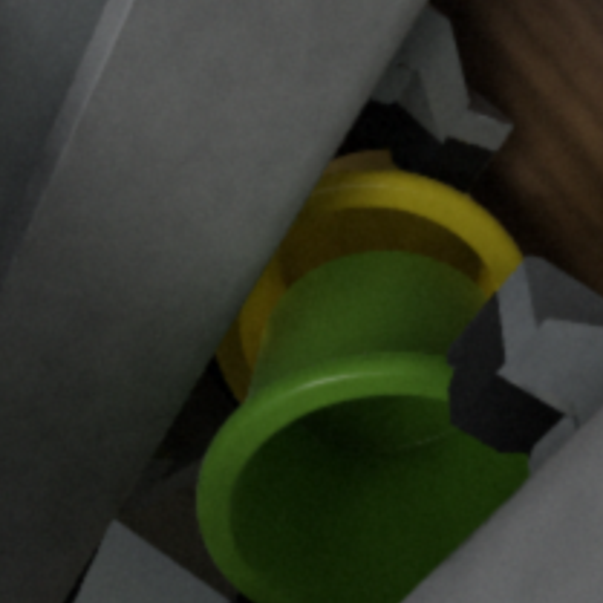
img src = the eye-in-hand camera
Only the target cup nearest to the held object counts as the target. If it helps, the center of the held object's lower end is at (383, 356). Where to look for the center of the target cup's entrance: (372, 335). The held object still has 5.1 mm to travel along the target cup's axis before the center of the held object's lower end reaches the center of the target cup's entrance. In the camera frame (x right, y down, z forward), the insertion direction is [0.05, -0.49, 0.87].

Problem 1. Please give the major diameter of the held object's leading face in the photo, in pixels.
244
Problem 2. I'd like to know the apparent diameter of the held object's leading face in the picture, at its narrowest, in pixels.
198
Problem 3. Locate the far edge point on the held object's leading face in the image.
(373, 448)
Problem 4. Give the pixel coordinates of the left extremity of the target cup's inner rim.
(239, 324)
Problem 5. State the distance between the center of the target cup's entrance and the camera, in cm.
15.4 cm
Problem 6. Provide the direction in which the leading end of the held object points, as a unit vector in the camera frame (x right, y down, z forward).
[-0.01, -0.60, 0.80]
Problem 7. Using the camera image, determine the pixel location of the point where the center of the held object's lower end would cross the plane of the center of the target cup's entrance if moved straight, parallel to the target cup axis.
(384, 341)
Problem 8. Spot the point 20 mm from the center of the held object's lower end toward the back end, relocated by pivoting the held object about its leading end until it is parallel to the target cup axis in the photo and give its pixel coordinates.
(378, 422)
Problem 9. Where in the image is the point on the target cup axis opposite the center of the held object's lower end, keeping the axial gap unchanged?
(371, 350)
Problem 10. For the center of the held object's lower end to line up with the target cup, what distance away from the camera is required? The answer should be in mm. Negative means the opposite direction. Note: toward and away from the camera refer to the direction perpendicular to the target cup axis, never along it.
-1.0
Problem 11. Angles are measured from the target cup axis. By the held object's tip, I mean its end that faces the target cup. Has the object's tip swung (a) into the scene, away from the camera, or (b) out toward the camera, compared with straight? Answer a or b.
b
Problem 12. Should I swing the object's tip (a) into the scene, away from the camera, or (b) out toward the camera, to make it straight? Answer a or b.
a
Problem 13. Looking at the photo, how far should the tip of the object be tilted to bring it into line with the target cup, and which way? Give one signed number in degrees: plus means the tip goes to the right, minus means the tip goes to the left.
4°
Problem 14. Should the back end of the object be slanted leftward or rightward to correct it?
It should be slanted leftward.
